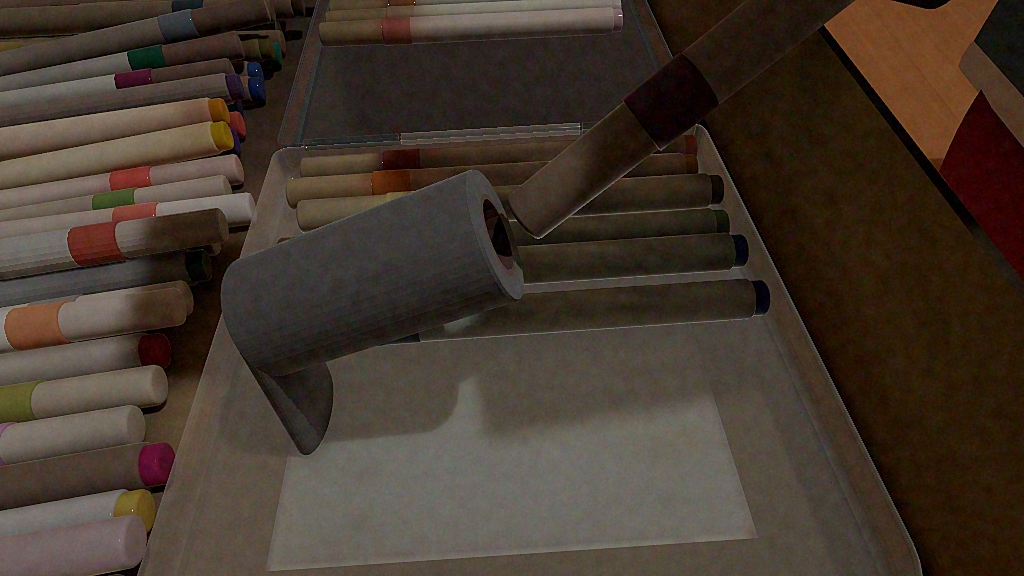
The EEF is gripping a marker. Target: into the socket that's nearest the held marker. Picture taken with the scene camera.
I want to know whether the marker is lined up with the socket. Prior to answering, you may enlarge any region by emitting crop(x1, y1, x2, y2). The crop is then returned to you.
crop(410, 10, 800, 400)
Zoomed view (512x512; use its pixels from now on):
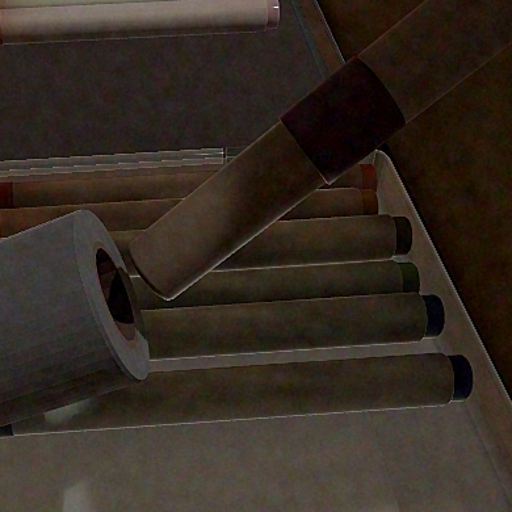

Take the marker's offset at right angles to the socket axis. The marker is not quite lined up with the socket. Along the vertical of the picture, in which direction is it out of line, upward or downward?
Upward

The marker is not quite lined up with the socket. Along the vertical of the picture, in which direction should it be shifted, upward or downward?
Downward

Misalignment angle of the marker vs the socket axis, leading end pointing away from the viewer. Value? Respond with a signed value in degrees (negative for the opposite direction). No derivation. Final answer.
+2

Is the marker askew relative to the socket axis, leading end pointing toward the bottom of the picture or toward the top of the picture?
down

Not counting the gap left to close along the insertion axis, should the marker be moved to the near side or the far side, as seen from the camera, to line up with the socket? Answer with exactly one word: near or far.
near

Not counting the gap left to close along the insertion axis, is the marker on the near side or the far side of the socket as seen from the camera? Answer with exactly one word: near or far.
far
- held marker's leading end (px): (146, 274)
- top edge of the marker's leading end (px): (125, 246)
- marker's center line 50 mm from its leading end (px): (465, 24)
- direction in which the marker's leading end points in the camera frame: [-0.77, 0.58, 0.28]
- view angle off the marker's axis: 78 degrees
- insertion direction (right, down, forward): [-0.92, 0.30, 0.24]
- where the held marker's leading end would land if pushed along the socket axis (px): (120, 284)
